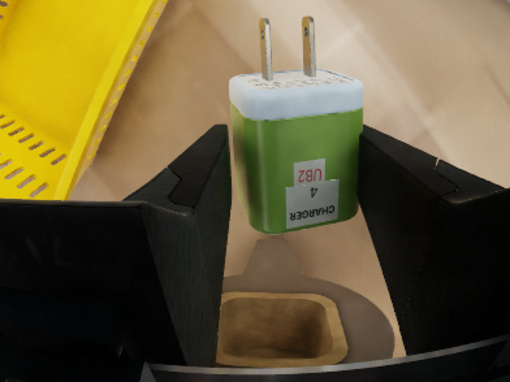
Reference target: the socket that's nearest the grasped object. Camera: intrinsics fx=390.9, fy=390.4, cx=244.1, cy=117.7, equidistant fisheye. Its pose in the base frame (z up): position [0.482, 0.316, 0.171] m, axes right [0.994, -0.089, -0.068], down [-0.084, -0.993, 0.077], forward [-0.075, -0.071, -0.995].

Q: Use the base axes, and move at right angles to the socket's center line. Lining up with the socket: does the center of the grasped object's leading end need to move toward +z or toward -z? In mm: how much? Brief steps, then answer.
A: Move to the right ≈ -4.5 mm, along [0.99, -0.11, 0.05]
Move away from the viewer ≈ -10.2 mm, along [0.05, -0.01, -1.00]
z: -4.5 × 0.05 + -10.2 × -1.0 = 10.0 mm
Answer: 10.0 mm +z
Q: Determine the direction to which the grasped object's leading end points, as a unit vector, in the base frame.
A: [-0.04, -0.98, -0.19]
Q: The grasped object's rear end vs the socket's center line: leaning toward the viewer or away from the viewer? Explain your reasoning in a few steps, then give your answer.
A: If it were straight, the grasped object would be seen about 73° from end-on
It's seen about 62° from end-on
Its rear end leans 73 - 62 = 11° toward the viewer, so its leading end points away from the viewer
Answer: Toward
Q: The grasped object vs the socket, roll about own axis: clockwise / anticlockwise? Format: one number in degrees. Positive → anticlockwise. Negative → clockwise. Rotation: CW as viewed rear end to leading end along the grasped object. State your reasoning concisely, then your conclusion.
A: Across its leading end, its midline runs from [243, 214] to [343, 197]
Matched to the socket, that would run from [242, 207] to [347, 203]
So it's rolled about 15° anticlockwise
Answer: 15
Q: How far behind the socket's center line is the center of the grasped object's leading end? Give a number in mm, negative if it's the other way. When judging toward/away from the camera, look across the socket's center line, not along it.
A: 10.2
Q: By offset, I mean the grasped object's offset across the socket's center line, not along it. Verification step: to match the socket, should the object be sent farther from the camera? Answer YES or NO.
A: NO
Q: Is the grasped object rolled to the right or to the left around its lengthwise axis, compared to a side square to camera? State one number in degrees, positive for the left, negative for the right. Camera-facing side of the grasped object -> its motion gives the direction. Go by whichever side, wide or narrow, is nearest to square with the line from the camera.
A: -18
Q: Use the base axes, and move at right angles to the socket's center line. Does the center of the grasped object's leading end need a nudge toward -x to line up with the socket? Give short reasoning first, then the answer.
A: Move to the right ≈ -4.5 mm, along [0.99, -0.11, 0.05]
Move away from the viewer ≈ -10.2 mm, along [0.05, -0.01, -1.00]
x: -4.5 × 0.99 + -10.2 × 0.05 = -5.0 mm
Answer: Yes
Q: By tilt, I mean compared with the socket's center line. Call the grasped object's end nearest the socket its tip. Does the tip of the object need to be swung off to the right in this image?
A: No.
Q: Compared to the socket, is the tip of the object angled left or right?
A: Right.
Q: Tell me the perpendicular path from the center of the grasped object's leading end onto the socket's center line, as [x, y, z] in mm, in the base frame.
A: [-5.0, 0.6, 9.9]
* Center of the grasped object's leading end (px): [295, 206]
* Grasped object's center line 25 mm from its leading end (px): [294, 128]
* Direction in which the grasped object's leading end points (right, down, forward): [0.06, 0.96, 0.26]
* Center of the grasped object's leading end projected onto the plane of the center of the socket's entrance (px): [288, 309]
